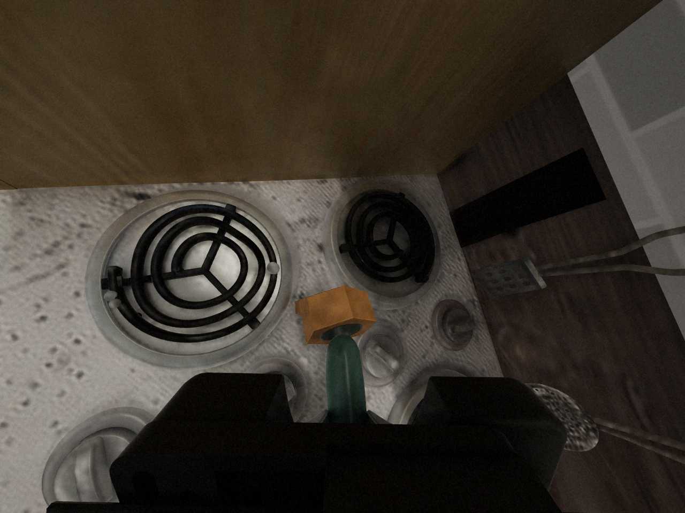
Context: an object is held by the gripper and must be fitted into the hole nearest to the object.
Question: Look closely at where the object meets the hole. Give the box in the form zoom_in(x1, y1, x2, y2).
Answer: zoom_in(250, 300, 400, 450)
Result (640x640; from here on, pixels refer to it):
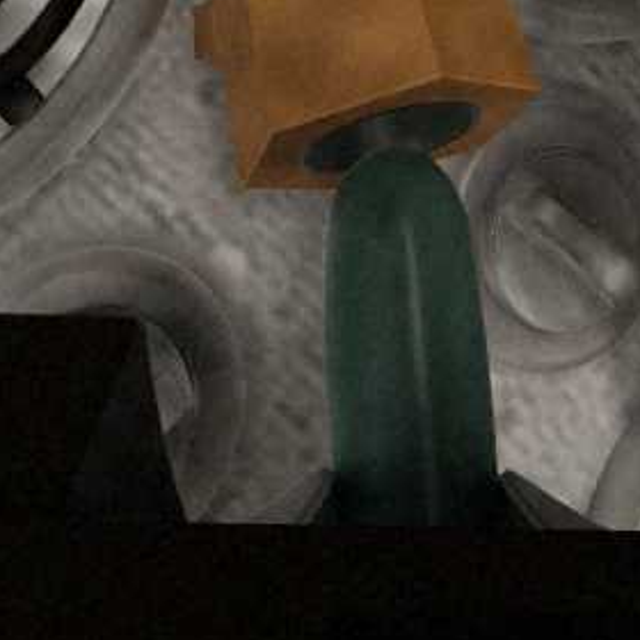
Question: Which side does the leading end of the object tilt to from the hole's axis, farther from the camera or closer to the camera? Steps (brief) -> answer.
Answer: If it were straight, the object would be seen about 75° from end-on
It's seen about 81° from end-on
Its tail end leans 81 - 75 = 6° farther from the camera, so its leading end points closer to the camera
=> Closer
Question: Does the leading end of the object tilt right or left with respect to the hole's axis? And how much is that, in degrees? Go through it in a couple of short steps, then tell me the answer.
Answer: Leading end at (391, 146)
30 mm back along its center line: (407, 357)
If it were straight, that would be at (443, 349)
The difference has a component of 36.9 px left
At about 6.91 px/mm, that's 36.9 / 6.91 = 5.3 mm
Its tail end leans asin(5.3 / 30) = 10° that way, so its leading end points right
=> Right, 10 degrees
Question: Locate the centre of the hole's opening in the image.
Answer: (390, 140)
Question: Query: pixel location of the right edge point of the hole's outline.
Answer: (475, 116)
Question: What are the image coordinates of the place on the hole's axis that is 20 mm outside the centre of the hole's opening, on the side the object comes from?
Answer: (423, 270)
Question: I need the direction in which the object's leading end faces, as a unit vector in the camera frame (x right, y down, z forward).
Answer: [-0.08, -0.88, 0.46]
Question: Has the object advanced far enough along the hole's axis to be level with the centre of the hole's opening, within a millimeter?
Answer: Yes
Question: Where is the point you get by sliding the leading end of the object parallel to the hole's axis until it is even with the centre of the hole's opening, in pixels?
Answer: (389, 140)
